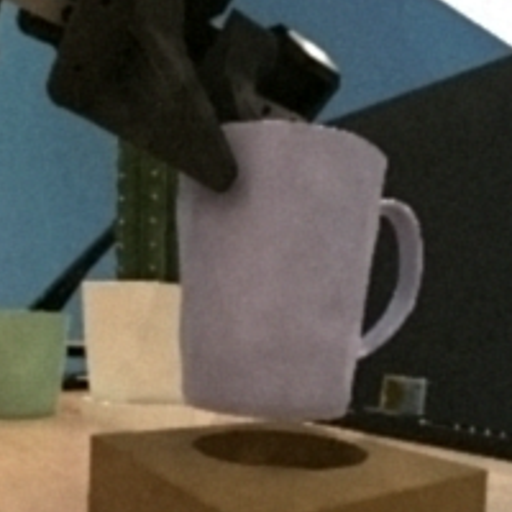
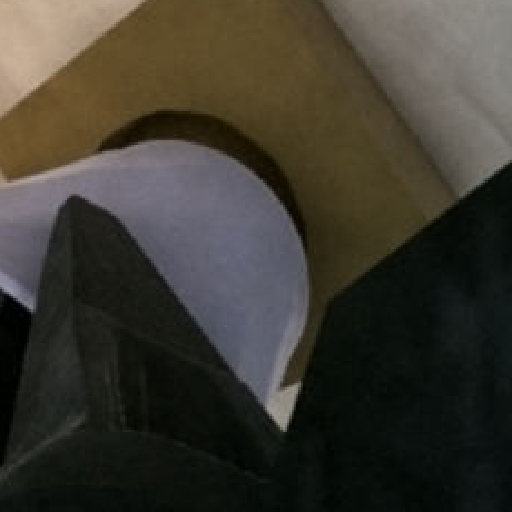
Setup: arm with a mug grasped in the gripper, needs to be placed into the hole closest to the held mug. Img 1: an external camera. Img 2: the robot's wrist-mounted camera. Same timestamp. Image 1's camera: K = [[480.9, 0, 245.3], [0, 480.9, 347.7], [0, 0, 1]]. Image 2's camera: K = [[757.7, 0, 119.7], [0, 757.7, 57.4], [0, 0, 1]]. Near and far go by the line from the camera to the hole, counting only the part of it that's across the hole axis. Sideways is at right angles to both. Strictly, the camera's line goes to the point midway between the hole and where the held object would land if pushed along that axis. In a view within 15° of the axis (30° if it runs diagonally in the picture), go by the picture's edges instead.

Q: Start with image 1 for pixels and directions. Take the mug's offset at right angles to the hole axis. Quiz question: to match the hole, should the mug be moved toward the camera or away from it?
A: Toward it

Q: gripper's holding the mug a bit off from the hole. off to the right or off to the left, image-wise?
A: to the left

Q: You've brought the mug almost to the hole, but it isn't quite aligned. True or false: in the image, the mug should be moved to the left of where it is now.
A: False
